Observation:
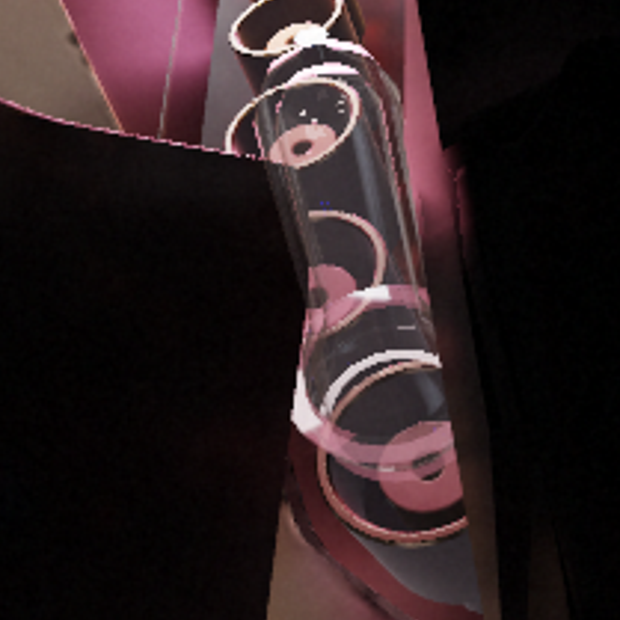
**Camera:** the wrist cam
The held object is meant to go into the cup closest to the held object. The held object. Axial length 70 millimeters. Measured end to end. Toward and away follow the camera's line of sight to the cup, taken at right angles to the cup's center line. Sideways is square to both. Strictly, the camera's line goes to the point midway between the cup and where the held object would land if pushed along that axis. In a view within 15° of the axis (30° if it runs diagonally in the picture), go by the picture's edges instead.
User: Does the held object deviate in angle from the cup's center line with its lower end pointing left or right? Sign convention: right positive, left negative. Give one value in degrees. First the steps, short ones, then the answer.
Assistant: Lower end at x=398, y=412
50 mm back along its center line: x=343, y=186
If it were straight, that would be at x=286, y=205
The difference has a component of 59.2 px right
At about 8.81 px/mm, that's 59.2 / 8.81 = 6.7 mm
Its top leans asin(6.7 / 50) = 8° that way, so its lower end points left
Answer: -8
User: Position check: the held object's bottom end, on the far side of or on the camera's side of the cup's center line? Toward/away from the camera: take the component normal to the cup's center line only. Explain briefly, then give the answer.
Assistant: Lower end at x=398, y=412, cup at x=416, y=446
Gap along the axis ≈ 19.5 mm
Pushed straight in, it lands at x=425, y=461
Its miss has a component of 17.3 px towards the camera
Scale that way ≈ 4.76 px/mm
Offset = 17.3 / 4.76 = 3.6 mm
Answer: Camera's side
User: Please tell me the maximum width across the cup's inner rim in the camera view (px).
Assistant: 187
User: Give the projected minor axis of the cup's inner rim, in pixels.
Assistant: 158
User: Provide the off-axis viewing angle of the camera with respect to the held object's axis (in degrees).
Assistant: 31
